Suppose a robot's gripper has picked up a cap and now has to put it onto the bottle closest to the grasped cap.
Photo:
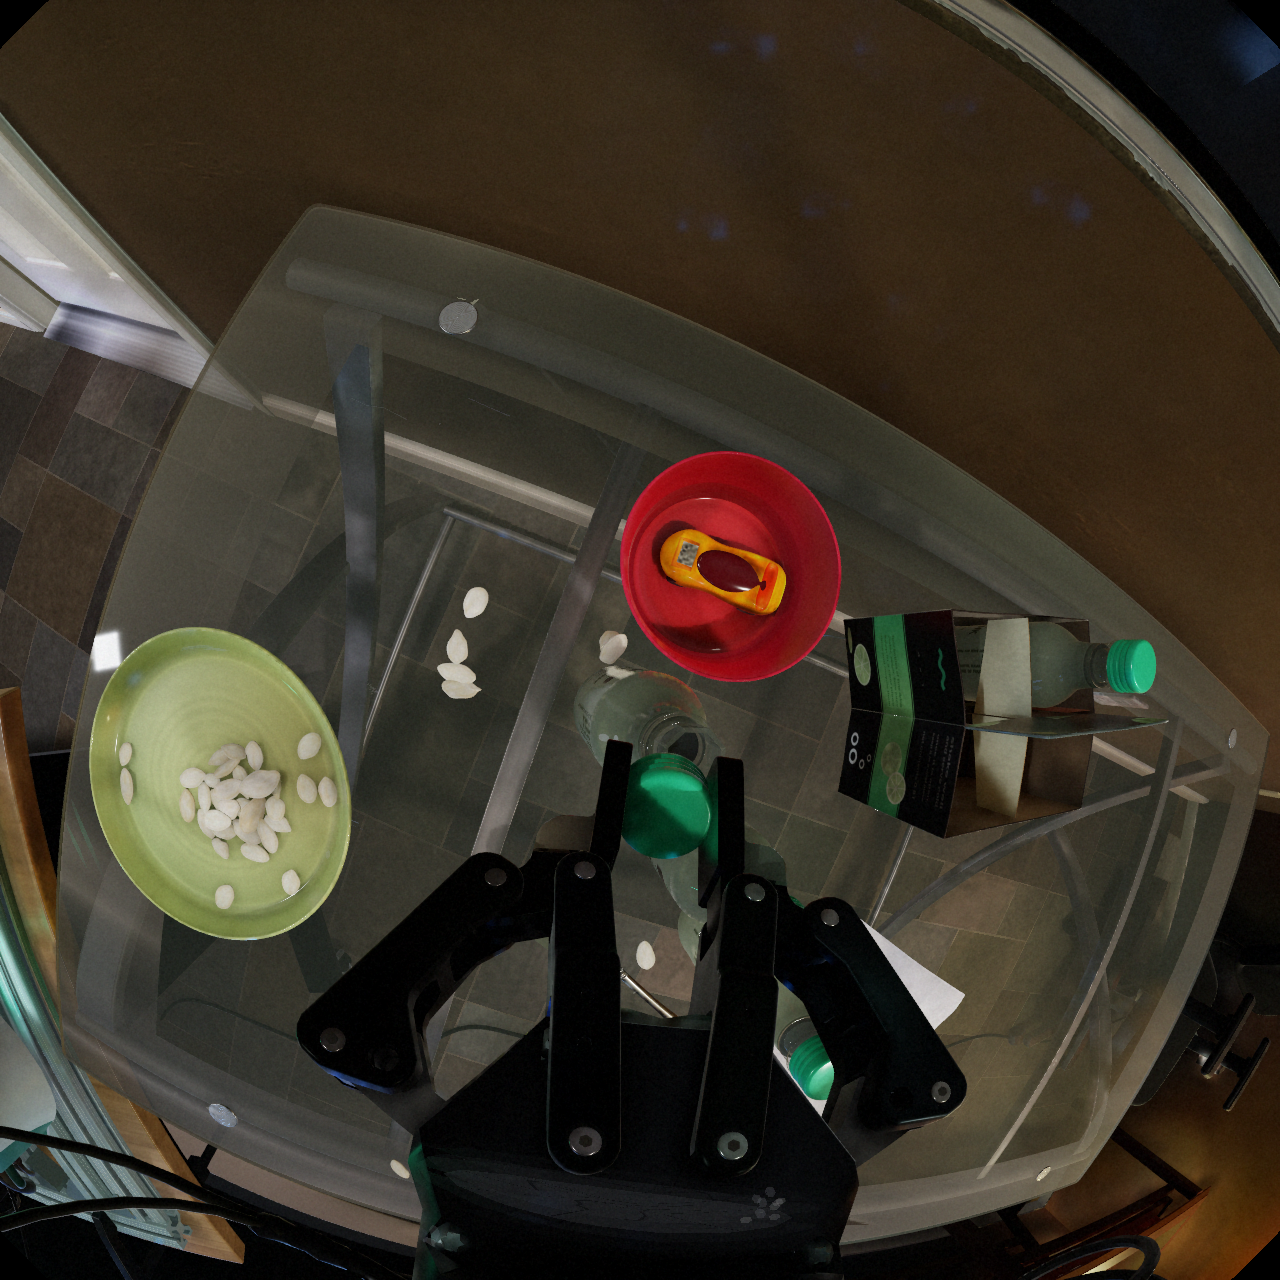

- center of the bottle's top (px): (694, 759)
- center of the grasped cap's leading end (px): (662, 794)
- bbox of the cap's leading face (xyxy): [616, 751, 707, 834]
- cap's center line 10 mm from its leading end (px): (664, 807)
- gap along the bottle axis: 6.4 mm
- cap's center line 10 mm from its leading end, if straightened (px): (670, 802)
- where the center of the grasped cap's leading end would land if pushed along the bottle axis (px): (657, 789)
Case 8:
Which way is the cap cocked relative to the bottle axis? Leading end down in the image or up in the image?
up
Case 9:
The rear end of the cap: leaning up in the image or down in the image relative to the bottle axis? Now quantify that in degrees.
down, 9°
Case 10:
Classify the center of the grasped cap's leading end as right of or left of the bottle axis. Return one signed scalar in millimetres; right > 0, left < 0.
-11.0
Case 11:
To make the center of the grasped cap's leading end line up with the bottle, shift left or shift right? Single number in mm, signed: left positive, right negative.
-11.0
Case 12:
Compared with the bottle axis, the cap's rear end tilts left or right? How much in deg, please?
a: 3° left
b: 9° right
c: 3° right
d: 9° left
d
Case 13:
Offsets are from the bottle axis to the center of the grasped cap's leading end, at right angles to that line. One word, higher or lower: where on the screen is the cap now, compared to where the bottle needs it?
lower
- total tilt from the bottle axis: 13°
